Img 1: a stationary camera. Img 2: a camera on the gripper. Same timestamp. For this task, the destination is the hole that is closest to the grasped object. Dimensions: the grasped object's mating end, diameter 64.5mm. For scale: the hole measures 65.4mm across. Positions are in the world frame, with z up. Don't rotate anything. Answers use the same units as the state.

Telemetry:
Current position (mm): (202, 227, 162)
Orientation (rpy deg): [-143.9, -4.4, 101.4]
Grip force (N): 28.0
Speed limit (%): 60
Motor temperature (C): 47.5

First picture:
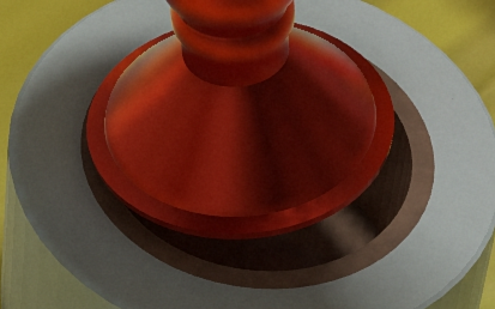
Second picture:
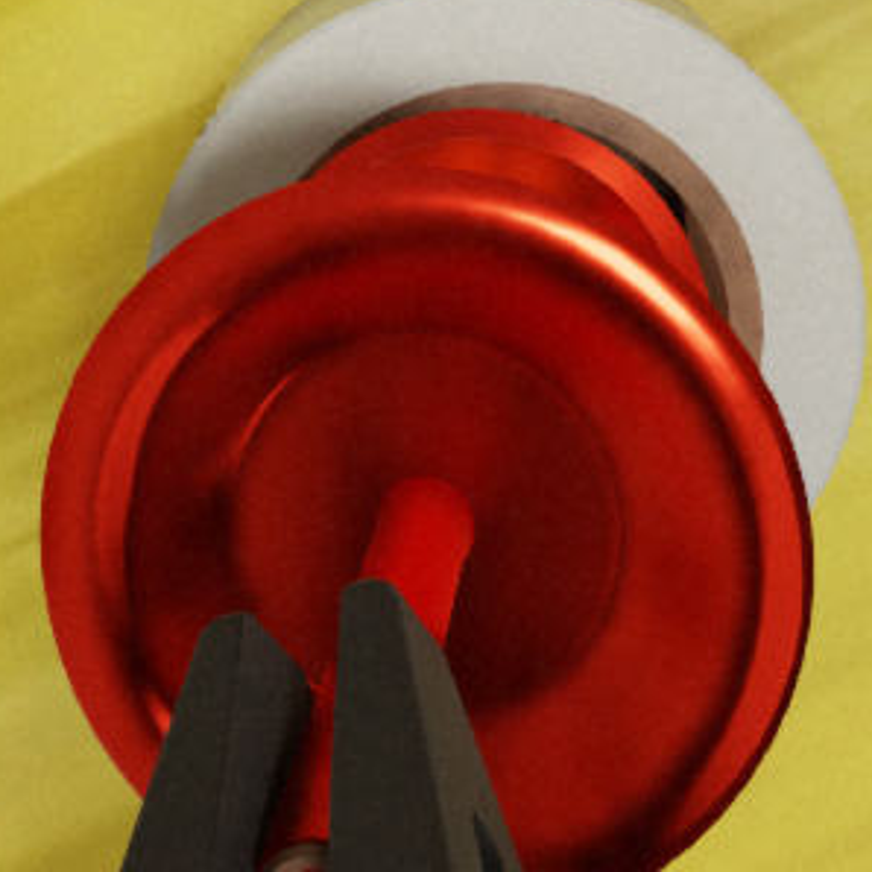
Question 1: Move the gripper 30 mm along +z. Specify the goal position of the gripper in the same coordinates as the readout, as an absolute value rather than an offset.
(202, 227, 192)
